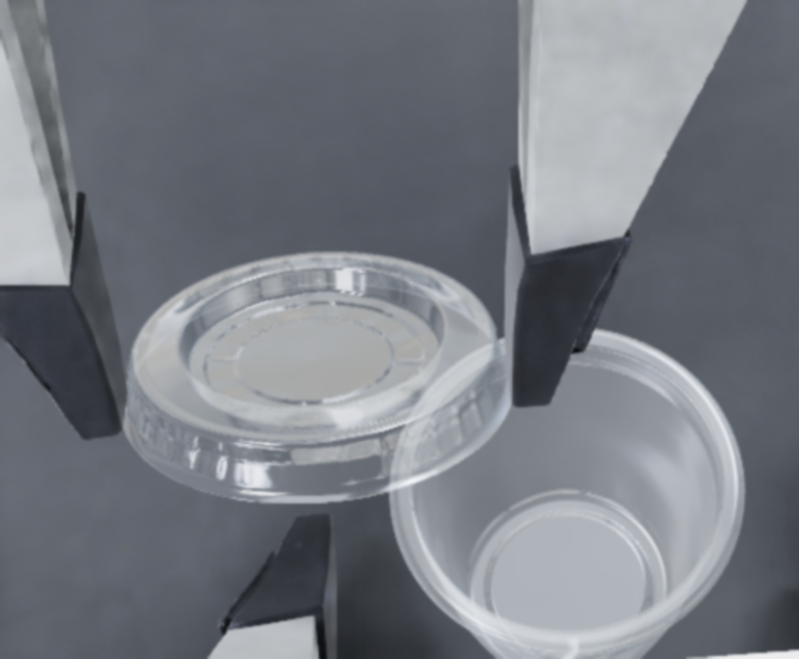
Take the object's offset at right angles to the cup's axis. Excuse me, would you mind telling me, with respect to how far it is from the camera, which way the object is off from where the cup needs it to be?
Too far from the camera
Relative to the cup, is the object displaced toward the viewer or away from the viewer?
Away from the viewer
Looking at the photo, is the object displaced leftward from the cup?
Yes
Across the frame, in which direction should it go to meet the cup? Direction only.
right
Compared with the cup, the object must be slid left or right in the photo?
Right
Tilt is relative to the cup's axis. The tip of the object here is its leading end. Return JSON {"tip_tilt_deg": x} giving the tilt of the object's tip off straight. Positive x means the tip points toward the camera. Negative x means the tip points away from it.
{"tip_tilt_deg": 33}
